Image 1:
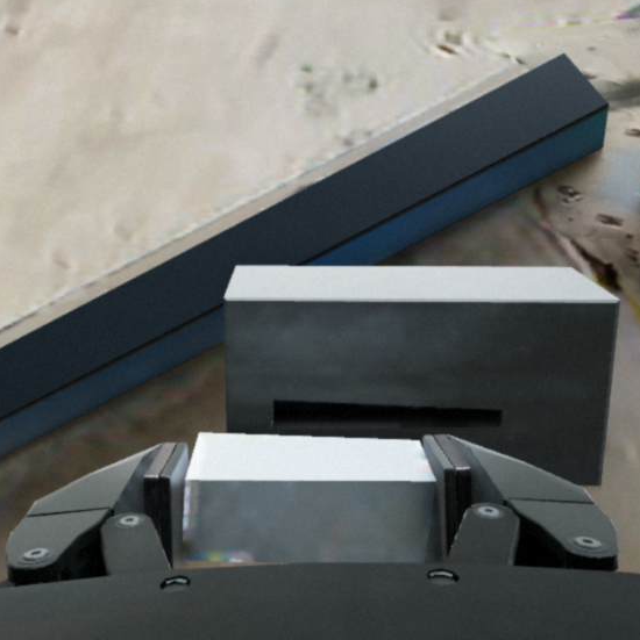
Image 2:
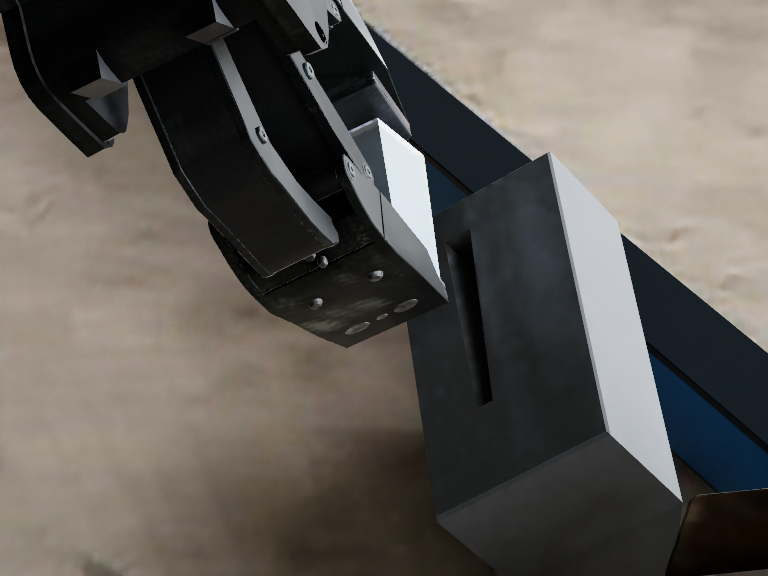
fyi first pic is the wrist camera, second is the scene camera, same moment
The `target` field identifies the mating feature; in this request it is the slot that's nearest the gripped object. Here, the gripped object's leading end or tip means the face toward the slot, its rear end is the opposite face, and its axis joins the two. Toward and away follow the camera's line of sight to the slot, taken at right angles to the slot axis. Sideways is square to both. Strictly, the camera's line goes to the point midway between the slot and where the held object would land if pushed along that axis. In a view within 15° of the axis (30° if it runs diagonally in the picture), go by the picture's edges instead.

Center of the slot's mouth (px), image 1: (386, 413)
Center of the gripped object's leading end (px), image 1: (308, 437)
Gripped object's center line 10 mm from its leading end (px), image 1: (308, 459)
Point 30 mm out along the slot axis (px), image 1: (402, 477)
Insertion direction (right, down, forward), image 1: [0.03, -0.23, 0.97]
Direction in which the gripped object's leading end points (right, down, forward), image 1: [0.05, -0.23, 0.97]
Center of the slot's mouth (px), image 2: (473, 315)
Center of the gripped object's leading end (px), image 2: (432, 226)
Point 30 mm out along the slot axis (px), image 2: (402, 249)
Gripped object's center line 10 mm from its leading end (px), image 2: (408, 203)
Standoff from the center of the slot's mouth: 14.5 mm
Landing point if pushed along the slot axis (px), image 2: (465, 258)
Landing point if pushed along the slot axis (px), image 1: (308, 410)
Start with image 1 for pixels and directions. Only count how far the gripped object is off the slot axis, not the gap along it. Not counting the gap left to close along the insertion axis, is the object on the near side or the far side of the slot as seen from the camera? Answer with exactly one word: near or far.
near
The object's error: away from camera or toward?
Toward the camera.
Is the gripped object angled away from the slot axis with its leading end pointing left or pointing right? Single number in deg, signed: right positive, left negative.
+1
